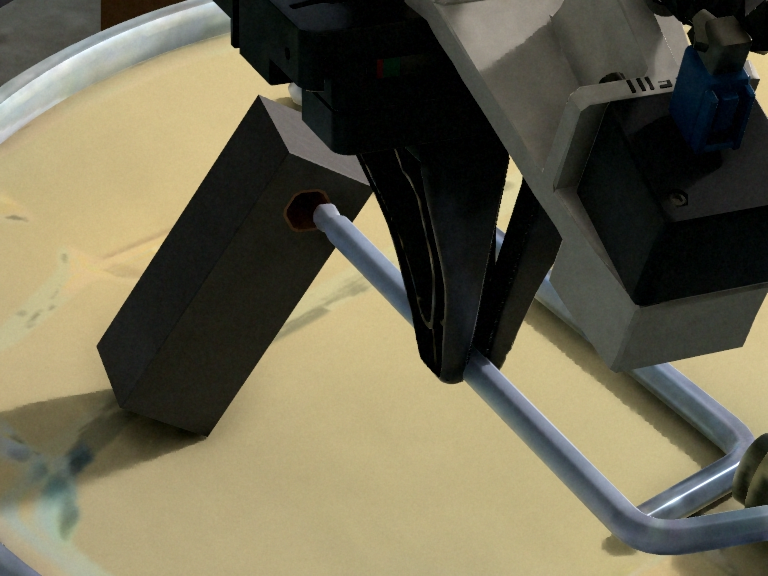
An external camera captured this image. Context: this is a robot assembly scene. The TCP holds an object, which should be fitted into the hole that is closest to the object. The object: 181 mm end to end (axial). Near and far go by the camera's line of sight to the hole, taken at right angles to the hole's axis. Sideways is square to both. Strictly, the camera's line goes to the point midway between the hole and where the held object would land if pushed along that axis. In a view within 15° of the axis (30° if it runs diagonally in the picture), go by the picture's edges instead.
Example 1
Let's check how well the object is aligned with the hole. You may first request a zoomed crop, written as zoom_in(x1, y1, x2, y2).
zoom_in(200, 110, 390, 300)
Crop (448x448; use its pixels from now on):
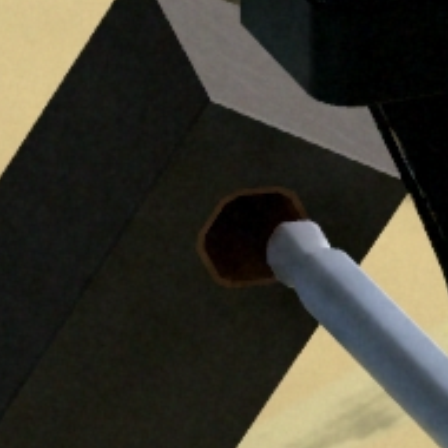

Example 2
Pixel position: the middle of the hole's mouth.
[254, 237]

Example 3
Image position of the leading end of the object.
[288, 242]

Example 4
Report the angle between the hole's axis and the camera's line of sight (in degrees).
37°

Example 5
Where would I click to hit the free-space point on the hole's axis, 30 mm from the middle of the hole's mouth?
[335, 388]

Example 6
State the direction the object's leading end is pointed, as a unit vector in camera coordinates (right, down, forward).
[-0.39, -0.40, 0.83]

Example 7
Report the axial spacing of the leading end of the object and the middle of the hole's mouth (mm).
6.8 mm

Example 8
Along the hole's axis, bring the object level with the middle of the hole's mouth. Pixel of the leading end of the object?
[270, 209]

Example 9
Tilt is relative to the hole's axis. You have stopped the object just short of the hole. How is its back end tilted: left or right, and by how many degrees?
Right, 9°

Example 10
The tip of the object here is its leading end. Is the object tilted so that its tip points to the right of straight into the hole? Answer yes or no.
no

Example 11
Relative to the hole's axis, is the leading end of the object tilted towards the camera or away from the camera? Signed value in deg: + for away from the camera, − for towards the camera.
6

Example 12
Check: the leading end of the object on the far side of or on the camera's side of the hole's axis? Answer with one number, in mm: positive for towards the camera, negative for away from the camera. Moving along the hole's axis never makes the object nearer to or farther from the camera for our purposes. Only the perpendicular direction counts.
2.4

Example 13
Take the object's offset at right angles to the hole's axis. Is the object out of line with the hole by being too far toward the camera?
Yes

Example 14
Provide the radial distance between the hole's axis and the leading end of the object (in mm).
3.7 mm
